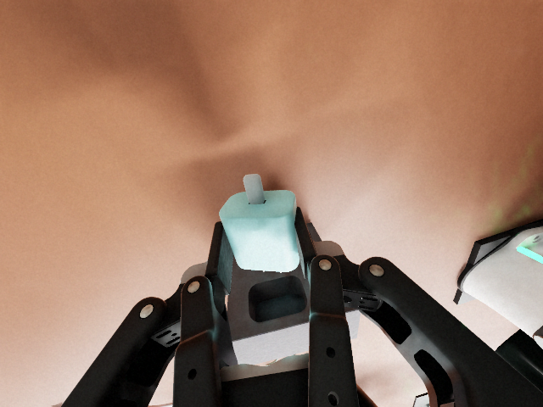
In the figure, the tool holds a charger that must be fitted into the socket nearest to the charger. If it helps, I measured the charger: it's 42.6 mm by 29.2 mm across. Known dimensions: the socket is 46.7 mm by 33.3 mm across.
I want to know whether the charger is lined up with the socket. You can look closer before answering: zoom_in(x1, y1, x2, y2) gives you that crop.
zoom_in(130, 170, 350, 390)
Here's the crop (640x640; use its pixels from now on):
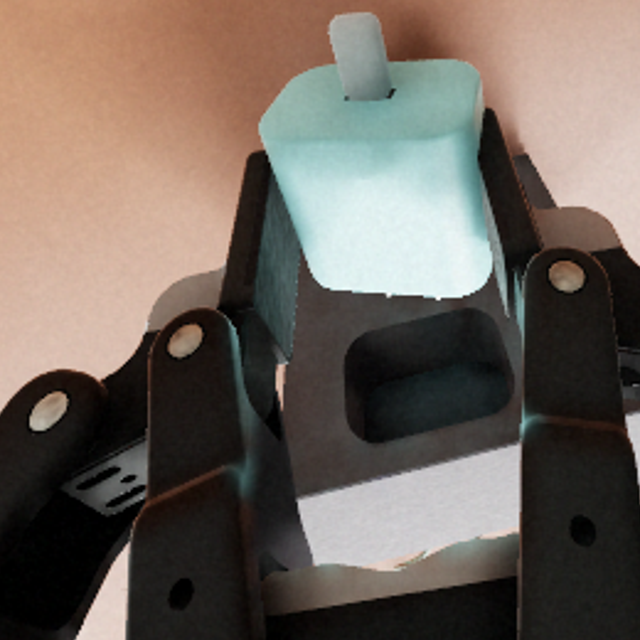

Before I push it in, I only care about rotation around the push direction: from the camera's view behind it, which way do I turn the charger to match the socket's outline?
Counterclockwise

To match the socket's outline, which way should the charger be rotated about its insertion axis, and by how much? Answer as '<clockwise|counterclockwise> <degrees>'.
counterclockwise 21
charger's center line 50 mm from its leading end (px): (377, 126)
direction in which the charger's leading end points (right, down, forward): [0.16, 0.85, 0.51]
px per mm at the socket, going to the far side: 3.3

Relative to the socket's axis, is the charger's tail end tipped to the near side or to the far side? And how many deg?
0°
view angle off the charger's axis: 40°
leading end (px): (415, 288)
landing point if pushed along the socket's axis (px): (433, 364)
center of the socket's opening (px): (425, 369)

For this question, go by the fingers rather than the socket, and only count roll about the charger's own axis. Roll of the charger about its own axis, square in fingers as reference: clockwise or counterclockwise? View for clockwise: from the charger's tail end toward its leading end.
clockwise

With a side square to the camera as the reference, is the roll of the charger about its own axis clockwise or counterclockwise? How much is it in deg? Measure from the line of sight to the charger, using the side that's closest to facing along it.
clockwise, 22°
